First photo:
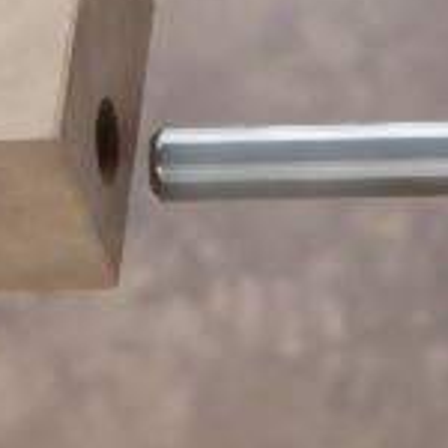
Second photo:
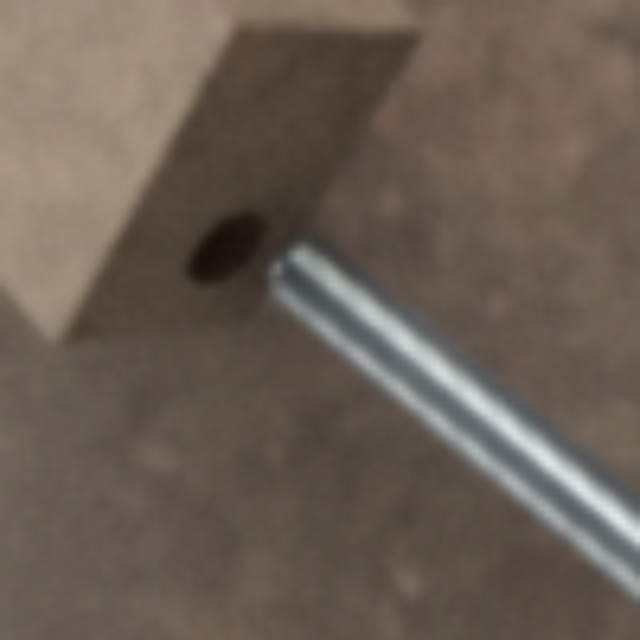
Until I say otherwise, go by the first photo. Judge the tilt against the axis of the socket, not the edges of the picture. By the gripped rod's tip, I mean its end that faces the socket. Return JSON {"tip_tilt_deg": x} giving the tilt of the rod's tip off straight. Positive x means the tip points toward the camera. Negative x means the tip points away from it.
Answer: {"tip_tilt_deg": 8}

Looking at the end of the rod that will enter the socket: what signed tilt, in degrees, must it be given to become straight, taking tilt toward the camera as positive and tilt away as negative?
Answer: -8°

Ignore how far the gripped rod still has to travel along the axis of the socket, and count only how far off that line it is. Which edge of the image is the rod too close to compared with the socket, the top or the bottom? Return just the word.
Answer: bottom

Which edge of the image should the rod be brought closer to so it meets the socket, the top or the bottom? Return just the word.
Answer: top

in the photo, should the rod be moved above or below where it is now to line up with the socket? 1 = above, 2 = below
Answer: 1

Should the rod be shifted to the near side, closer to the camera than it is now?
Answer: Yes
